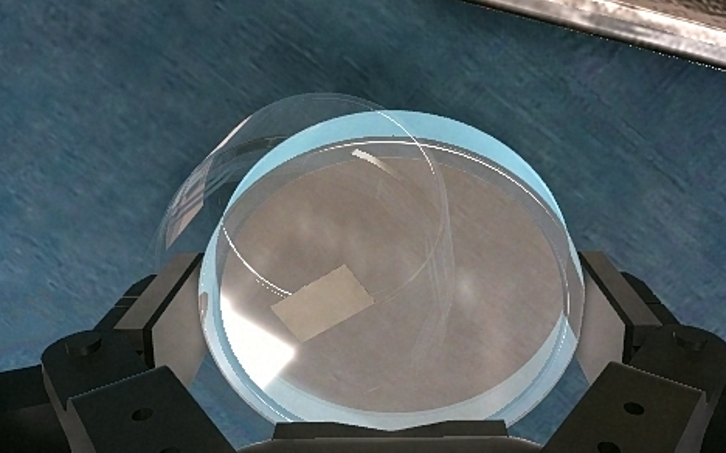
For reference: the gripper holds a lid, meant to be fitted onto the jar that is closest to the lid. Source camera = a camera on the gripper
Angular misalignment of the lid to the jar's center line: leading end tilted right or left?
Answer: left

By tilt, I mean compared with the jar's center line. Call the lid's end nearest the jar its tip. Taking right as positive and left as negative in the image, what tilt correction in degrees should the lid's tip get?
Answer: 2°

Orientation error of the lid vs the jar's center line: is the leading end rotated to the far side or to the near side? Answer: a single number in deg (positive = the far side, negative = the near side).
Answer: -4

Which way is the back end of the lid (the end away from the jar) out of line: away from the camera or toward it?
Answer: Away from the camera

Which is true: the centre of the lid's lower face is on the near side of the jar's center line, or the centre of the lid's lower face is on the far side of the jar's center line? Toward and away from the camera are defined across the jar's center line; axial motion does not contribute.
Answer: near side

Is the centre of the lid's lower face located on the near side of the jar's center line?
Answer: yes

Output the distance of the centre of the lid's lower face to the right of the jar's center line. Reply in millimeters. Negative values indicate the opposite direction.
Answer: 22.3

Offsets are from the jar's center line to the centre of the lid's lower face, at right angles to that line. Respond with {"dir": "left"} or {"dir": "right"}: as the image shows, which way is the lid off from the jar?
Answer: {"dir": "right"}
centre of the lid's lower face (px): (393, 277)
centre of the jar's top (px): (293, 306)
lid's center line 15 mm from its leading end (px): (391, 318)
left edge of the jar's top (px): (146, 275)
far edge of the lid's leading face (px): (358, 409)
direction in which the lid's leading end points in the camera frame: [0.00, -0.38, 0.93]
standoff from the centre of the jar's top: 9.0 mm
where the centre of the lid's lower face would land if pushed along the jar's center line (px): (394, 259)
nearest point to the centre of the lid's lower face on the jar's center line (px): (286, 326)
